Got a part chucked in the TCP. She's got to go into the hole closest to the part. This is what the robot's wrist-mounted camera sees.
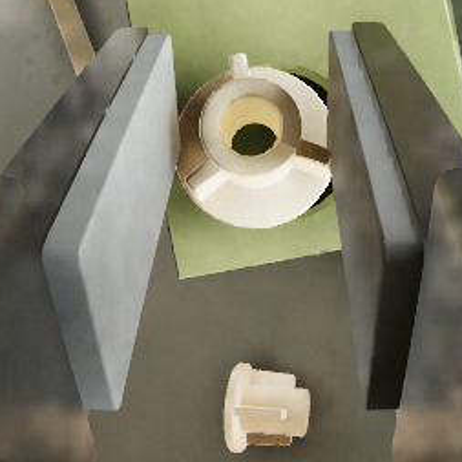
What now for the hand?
Tilt the part's back end 8 deg toward the bottom of the picture, pivoting on its leading end. Move the part 3.7 mm to the right and 0.9 mm toward the top of the picture. Then guide it straight in.
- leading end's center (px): (255, 148)
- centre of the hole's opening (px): (279, 142)
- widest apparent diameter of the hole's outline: 160 px
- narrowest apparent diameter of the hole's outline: 158 px
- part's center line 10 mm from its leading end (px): (252, 137)
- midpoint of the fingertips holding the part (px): (251, 90)
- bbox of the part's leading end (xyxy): [176, 70, 335, 228]
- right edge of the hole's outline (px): (359, 142)
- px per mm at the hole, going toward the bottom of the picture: 6.4
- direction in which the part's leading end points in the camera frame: [0.04, 0.07, 1.00]
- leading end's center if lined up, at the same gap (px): (279, 141)
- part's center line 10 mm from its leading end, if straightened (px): (253, 147)
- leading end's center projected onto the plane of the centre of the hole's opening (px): (256, 148)
